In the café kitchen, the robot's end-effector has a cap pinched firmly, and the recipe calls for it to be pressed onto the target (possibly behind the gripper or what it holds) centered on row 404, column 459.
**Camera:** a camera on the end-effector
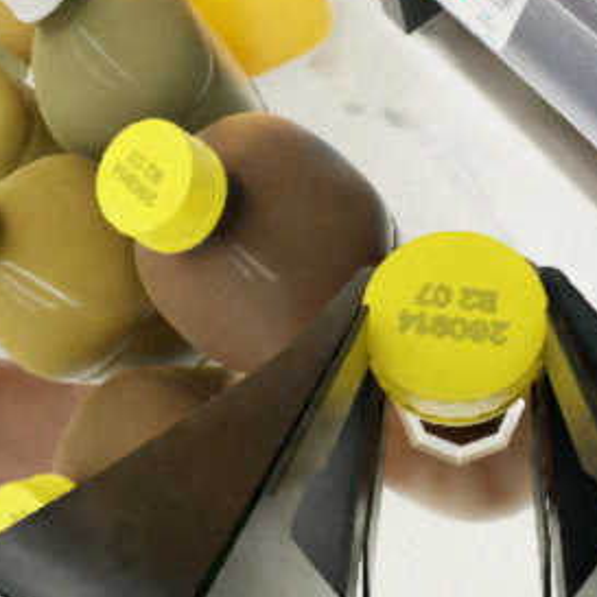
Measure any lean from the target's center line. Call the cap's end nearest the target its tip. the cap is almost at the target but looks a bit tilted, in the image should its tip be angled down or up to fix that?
its tip should be angled up.
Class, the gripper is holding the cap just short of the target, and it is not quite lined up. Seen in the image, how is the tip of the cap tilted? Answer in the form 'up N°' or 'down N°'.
down 16.3°
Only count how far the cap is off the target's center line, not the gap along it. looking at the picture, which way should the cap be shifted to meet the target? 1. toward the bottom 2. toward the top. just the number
1
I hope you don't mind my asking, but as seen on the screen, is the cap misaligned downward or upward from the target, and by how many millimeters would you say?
Upward, 12.7 mm
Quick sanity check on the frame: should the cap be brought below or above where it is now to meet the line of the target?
Below
